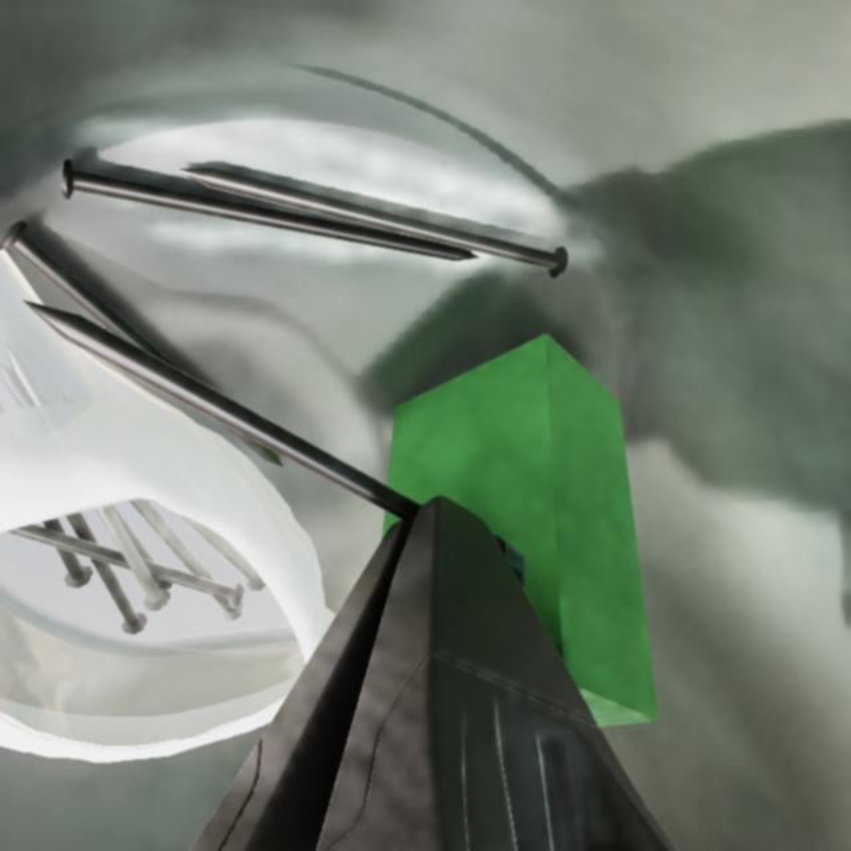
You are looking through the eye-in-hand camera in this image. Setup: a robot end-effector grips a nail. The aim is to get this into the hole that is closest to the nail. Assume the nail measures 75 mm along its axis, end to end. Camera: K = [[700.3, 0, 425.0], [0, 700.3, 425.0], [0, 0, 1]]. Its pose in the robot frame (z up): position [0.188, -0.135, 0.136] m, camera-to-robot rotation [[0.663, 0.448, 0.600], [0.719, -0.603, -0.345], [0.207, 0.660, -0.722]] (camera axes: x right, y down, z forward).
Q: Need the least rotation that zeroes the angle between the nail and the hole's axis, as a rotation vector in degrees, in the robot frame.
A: [0, 4, -3]

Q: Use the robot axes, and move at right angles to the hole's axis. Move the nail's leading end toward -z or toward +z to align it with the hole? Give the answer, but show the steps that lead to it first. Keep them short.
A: Move toward the bottom of the picture ≈ 2.9 mm, along [0.00, -0.82, 0.57]
Move further from the camera ≈ 3.6 mm, along [0.00, -0.57, -0.82]
z: 2.9 × 0.57 + 3.6 × -0.82 = -1.3 mm
=> -z

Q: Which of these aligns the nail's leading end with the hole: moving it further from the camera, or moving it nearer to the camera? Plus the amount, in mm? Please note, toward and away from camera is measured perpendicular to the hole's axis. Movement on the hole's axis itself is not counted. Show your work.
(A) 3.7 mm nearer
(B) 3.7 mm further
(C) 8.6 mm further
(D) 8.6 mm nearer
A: Leading end at (494, 556), hole at (496, 577)
Gap along the axis ≈ 6.8 mm
Pushed straight in, it lands at (518, 570)
Its miss has a component of 16.5 px nearer to the camera
Scale that way ≈ 4.52 px/mm
Offset = 16.5 / 4.52 = 3.7 mm
=> B

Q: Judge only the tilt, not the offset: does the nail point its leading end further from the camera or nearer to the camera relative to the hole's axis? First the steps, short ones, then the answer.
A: Leading end at (494, 556)
50 mm back along its center line: (226, 410)
If it were straight, that would be at (239, 415)
The difference has a component of 15.5 px further from the camera
At about 3.35 px/mm, that's 15.5 / 3.35 = 4.6 mm
Its back end leans asin(4.6 / 50) = 5° that way, so its leading end points nearer to the camera
=> nearer

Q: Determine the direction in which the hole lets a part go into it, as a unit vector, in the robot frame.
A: [1.00, 0.00, 0.00]
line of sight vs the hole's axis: 42°
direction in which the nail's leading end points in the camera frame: [0.72, 0.46, 0.52]
